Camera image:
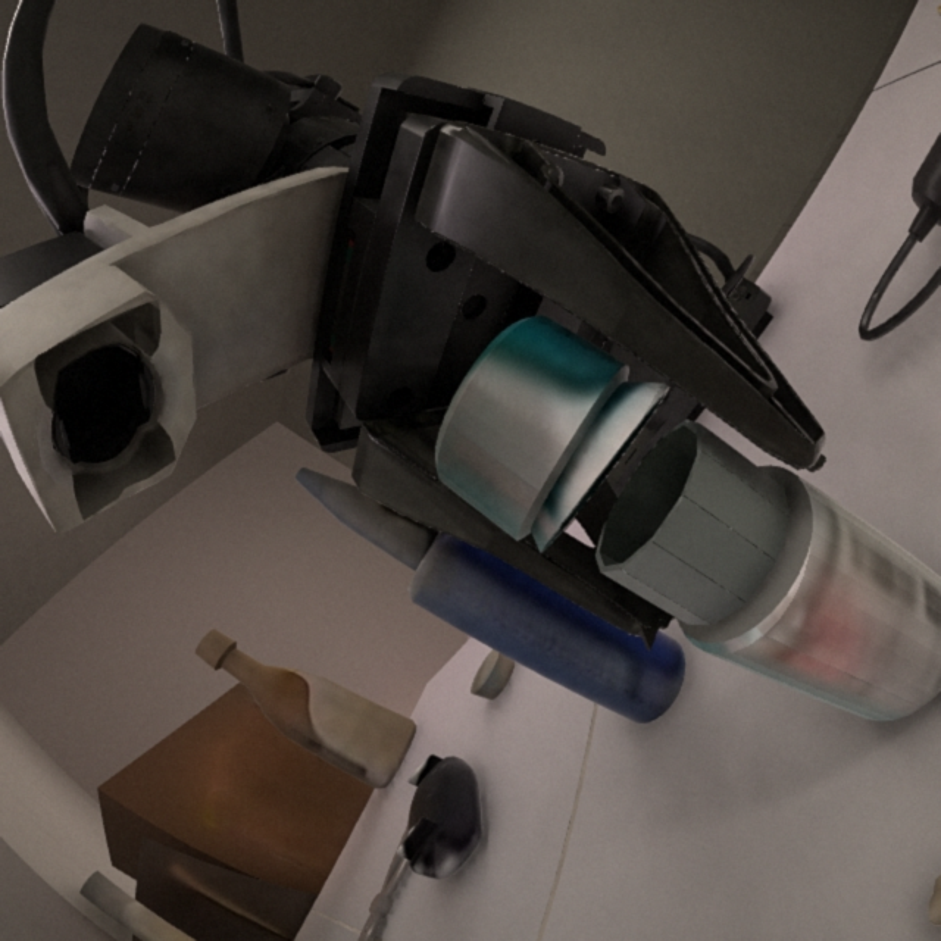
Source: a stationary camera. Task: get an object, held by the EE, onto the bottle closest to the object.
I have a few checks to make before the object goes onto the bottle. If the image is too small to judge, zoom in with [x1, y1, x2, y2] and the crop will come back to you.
[460, 310, 790, 640]
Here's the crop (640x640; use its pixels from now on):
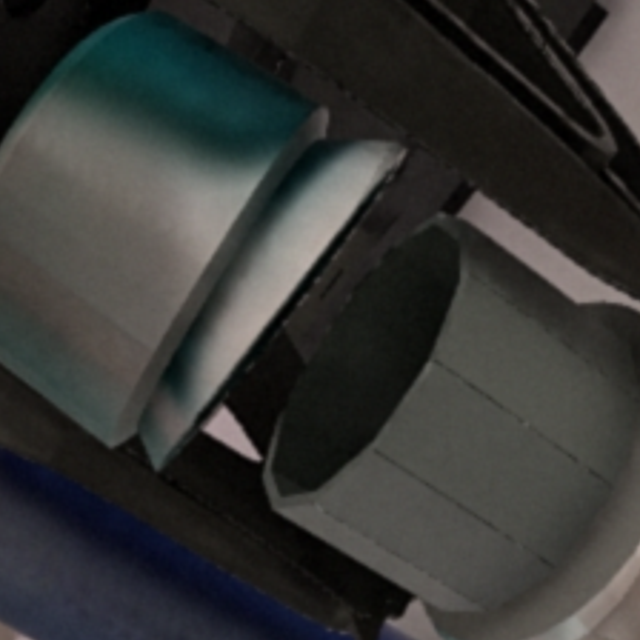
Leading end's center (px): [291, 306]
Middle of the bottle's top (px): [361, 358]
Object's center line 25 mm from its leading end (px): [75, 141]
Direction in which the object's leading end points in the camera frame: [0.75, 0.62, -0.25]
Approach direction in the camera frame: [0.85, 0.52, -0.01]
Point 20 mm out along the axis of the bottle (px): [174, 238]
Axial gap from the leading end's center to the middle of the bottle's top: 8 mm
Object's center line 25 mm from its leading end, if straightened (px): [50, 155]
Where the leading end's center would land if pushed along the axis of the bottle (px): [362, 352]
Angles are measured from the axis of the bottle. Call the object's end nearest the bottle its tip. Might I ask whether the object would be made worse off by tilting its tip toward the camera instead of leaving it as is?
Yes
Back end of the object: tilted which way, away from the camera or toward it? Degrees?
Away from the camera, 15°
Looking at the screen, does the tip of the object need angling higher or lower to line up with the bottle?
Higher
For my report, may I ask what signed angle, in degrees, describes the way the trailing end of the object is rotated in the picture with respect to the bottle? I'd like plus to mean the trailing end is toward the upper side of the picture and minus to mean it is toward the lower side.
+5°
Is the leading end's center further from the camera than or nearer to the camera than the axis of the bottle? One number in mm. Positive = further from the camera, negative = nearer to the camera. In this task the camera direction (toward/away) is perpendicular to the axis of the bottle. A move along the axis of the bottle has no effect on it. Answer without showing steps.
+1
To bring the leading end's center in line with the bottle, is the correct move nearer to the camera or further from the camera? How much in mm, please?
Nearer, 1 mm
